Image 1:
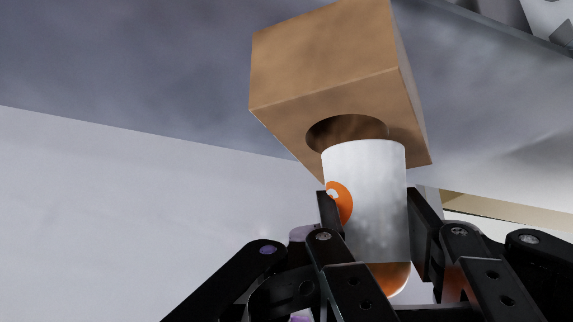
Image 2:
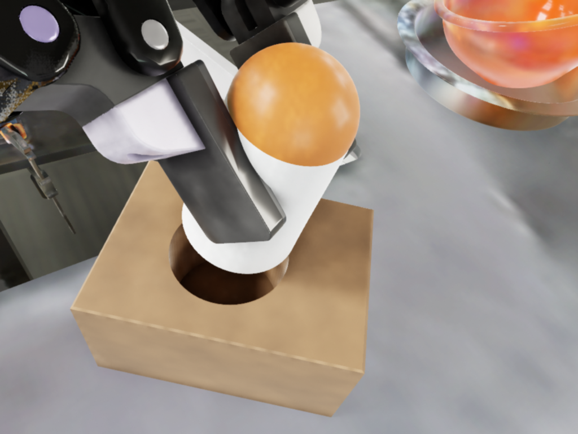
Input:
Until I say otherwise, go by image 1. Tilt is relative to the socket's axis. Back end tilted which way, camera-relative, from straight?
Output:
Away from the camera.
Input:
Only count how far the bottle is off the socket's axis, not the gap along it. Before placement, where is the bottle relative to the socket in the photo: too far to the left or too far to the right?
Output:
It's too far to the right.
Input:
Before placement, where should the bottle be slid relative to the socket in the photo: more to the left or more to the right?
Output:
It should be slid more to the left.
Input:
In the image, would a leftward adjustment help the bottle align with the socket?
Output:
Yes
